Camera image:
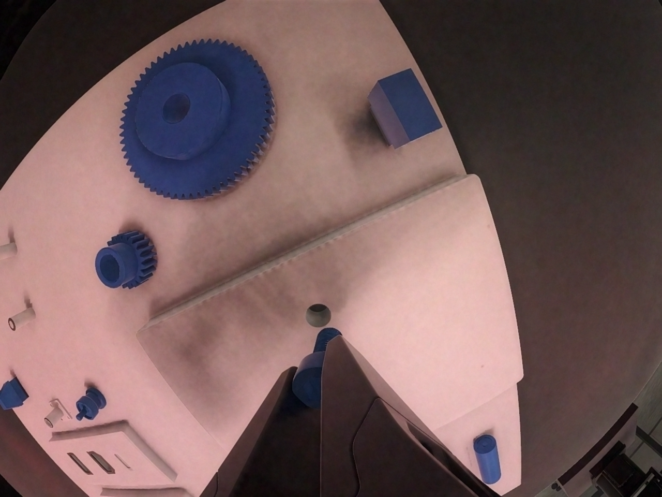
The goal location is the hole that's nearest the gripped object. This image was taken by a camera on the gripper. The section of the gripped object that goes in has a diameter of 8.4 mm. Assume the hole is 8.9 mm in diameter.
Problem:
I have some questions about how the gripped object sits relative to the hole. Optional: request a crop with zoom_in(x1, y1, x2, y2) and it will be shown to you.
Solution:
zoom_in(290, 270, 390, 370)
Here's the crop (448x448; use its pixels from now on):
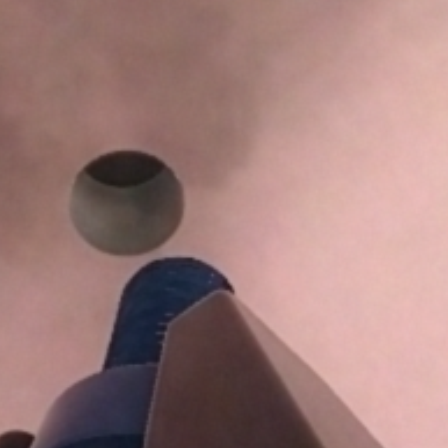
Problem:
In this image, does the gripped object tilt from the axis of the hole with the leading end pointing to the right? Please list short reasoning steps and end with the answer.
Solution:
Leading end at (179, 305)
10 mm back along its center line: (166, 372)
If it were straight, that would be at (188, 377)
The difference has a component of 22.1 px to the left
At about 15.54 px/mm, that's 22.1 / 15.54 = 1.4 mm
Its tail end leans asin(1.4 / 10) = 8° that way, so its leading end points to the right
Final answer: yes
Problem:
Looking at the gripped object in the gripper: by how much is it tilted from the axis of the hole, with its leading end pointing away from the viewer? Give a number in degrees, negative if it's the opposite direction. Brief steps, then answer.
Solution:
Leading end at (179, 305)
10 mm back along its center line: (166, 372)
If it were straight, that would be at (188, 377)
The difference has a component of 6.3 px toward the viewer
At about 12.98 px/mm, that's 6.3 / 12.98 = 0.5 mm
Its tail end leans asin(0.5 / 10) = 3° that way, so its leading end points away from the viewer
Final answer: 3
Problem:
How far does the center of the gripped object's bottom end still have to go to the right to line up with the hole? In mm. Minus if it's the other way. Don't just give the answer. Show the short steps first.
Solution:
Leading end at (179, 305), hole at (126, 204)
Gap along the axis ≈ 11.8 mm
Pushed straight in, it lands at (170, 236)
Its miss has a component of 40.8 px to the right
Scale that way ≈ 12.65 px/mm
Offset = 40.8 / 12.65 = 3.2 mm
Final answer: -3.2
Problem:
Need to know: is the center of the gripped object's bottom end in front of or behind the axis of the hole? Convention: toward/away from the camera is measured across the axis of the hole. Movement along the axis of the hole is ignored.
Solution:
behind
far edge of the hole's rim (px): (131, 256)
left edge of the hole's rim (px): (69, 209)
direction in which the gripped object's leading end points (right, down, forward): [0.08, -0.15, 0.99]
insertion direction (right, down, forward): [-0.06, -0.19, 0.98]
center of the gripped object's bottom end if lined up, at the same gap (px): (130, 272)
